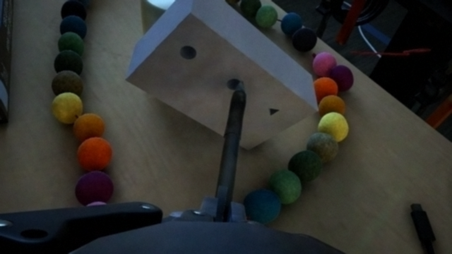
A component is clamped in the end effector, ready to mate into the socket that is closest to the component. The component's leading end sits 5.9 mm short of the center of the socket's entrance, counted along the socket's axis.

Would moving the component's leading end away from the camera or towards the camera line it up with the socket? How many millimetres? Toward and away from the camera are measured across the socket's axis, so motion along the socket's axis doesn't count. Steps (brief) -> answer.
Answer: Leading end at [241, 81], socket at [234, 84]
Gap along the axis ≈ 5.9 mm
Pushed straight in, it lands at [241, 75]
Its miss has a component of 8.7 px towards the camera
Scale that way ≈ 1.02 px/mm
Offset = 8.7 / 1.02 = 8.5 mm
Final answer: Away, 8.5 mm

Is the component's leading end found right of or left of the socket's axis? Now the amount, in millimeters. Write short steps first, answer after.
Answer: Leading end at [241, 81], socket at [234, 84]
Gap along the axis ≈ 5.9 mm
Pushed straight in, it lands at [241, 75]
Its miss has a component of 7.5 px right
Scale that way ≈ 1.4 px/mm
Offset = 7.5 / 1.4 = 5.4 mm
Final answer: Right, 5.4 mm
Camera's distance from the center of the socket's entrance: 25.1 cm
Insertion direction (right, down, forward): [0.02, -0.78, 0.62]
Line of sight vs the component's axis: 43 degrees
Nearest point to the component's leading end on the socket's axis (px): [234, 90]
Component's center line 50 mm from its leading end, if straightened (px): [242, 139]
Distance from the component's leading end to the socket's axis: 10.1 mm
